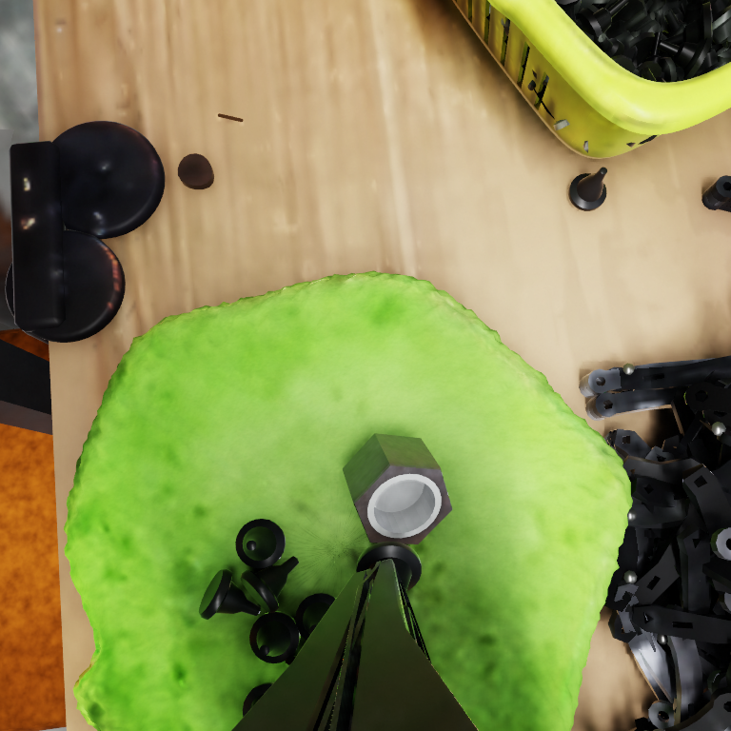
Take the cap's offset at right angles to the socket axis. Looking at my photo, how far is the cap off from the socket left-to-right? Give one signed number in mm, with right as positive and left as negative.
-9.6 mm

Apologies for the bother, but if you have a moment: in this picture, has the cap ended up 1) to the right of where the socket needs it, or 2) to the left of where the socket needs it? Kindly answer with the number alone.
2

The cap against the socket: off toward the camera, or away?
away

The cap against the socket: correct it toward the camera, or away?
toward the camera

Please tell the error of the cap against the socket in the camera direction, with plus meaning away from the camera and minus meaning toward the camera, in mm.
+1.0 mm

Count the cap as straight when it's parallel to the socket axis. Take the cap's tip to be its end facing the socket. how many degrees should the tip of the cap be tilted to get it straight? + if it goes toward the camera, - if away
+4°

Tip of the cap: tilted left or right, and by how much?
Right by 10°

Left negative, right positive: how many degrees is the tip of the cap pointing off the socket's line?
10°
